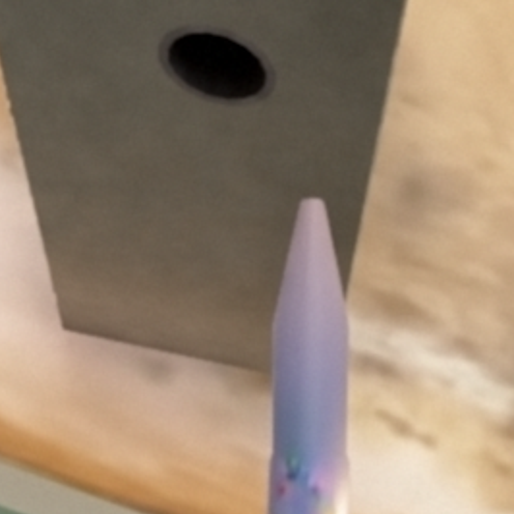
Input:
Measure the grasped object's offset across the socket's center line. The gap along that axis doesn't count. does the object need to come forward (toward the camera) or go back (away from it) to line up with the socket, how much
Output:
forward, 1.5 mm
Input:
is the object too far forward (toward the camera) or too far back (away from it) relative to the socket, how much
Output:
too far back, 1.5 mm
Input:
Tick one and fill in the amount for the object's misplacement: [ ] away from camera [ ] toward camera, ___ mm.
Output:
Away from camera, 1.5 mm
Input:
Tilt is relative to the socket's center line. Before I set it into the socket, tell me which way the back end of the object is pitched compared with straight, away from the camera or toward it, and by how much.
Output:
Away from the camera by 13°
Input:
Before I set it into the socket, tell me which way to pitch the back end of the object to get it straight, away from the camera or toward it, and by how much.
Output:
Toward the camera by 13°
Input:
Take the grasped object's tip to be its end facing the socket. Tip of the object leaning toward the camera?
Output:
Yes
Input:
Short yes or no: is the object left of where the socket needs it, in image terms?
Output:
No
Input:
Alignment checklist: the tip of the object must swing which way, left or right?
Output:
right
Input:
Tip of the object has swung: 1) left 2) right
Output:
1
